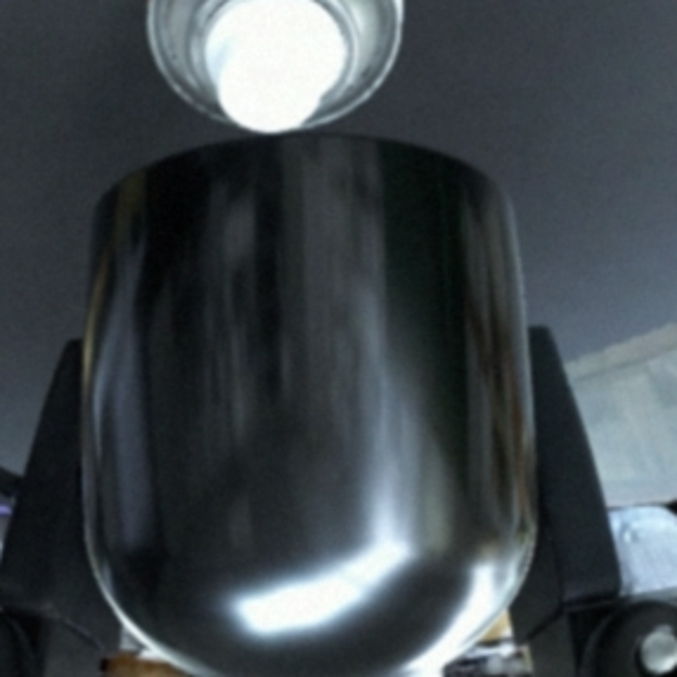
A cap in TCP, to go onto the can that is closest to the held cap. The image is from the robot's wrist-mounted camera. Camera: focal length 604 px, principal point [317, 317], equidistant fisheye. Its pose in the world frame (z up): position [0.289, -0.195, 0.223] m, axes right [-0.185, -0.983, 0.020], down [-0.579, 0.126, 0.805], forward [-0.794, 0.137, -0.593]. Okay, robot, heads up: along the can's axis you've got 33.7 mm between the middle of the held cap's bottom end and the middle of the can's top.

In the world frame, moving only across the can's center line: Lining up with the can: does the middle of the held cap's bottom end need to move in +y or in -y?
+y
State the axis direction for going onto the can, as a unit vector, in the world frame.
[0.00, 0.00, -1.00]
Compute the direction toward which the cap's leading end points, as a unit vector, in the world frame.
[0.38, -0.05, -0.92]
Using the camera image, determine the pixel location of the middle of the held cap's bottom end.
[301, 240]
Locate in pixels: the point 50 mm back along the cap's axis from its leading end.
[316, 646]
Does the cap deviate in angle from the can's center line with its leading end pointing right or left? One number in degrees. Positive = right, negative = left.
-2.6
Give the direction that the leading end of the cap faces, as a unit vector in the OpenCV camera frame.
[-0.04, -0.97, 0.24]
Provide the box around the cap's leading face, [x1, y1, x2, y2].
[88, 130, 512, 297]
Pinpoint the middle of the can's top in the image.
[268, 93]
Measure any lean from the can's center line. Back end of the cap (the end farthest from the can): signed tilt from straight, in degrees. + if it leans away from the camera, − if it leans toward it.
22.3°
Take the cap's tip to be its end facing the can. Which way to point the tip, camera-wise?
Away from the camera.
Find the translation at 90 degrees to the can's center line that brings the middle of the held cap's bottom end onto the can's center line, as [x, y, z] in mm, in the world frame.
[1.7, 5.2, 0.0]
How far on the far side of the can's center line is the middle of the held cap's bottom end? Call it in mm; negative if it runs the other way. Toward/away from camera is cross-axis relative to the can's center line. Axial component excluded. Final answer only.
0.4
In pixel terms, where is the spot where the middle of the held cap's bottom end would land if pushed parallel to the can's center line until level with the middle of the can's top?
[301, 95]
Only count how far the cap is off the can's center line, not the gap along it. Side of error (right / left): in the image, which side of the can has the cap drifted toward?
Right
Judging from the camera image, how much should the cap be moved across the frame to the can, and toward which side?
5.5 mm toward the left
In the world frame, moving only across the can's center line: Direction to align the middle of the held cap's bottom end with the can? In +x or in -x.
+x
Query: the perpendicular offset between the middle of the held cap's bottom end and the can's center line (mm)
5.5 mm
